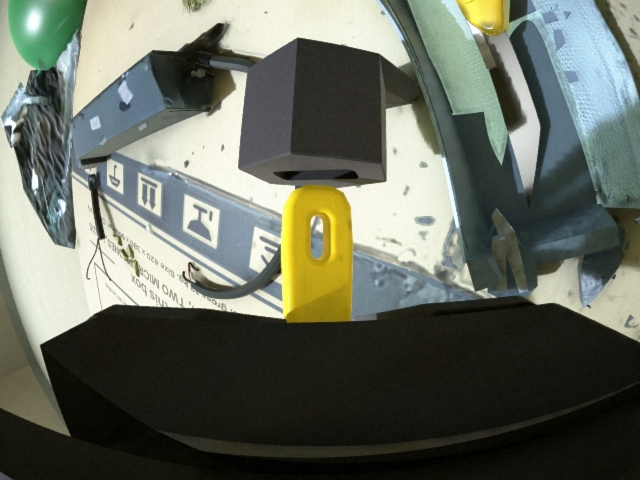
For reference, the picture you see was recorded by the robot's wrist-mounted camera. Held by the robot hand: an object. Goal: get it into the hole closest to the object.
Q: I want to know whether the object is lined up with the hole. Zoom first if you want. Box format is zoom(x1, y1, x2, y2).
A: zoom(220, 140, 430, 350)
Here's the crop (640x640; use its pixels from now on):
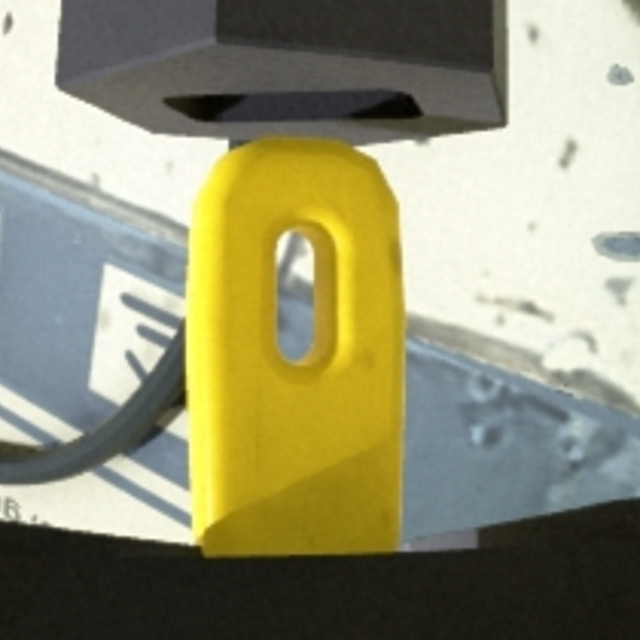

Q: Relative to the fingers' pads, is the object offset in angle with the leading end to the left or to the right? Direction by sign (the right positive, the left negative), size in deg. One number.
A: +1

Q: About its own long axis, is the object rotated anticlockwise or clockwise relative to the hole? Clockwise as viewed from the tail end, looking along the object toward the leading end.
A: clockwise

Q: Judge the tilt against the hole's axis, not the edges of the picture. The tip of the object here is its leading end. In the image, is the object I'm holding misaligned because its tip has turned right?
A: No

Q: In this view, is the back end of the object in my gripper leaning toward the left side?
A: No

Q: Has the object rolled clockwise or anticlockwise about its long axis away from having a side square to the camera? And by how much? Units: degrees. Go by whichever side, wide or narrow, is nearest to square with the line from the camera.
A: 16° clockwise

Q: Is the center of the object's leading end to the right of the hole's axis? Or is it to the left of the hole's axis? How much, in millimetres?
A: 0 mm

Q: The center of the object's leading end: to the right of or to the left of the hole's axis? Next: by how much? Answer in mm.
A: 0 mm

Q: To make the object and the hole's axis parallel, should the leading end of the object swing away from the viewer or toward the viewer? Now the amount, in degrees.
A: 0°
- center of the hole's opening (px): (294, 107)
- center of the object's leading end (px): (295, 141)
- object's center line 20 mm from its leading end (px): (295, 318)
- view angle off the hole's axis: 78°
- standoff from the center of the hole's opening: 4 mm
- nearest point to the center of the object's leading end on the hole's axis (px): (292, 140)
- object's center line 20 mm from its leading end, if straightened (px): (290, 318)
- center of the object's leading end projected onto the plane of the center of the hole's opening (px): (296, 108)
